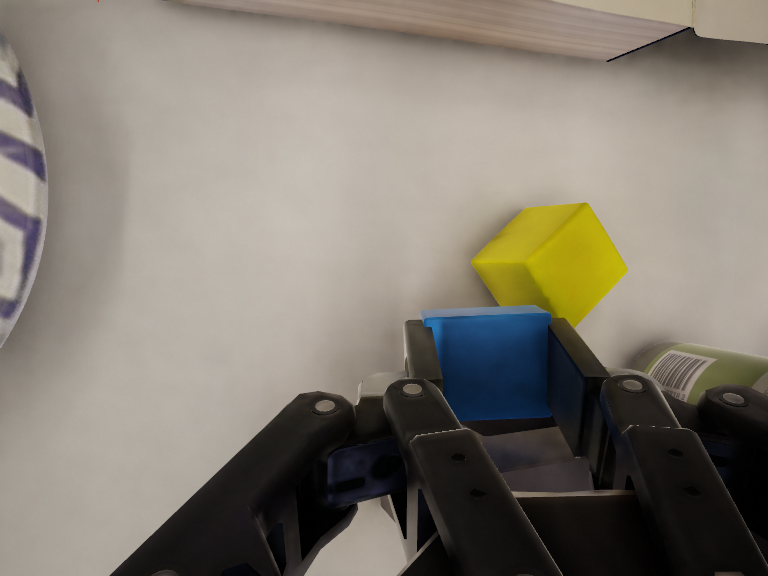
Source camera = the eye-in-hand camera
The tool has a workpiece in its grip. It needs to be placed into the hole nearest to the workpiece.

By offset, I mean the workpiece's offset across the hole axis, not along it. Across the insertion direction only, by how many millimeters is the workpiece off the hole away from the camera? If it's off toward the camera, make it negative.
-24.8 mm
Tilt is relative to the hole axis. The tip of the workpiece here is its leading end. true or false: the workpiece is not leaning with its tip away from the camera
false
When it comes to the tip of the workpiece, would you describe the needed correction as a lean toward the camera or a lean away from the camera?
Toward
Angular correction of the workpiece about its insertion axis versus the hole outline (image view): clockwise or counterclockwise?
counterclockwise
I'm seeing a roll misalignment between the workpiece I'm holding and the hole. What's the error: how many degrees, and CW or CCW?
19° CW
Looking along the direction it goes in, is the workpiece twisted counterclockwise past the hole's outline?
No.
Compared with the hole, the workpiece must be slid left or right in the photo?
Right
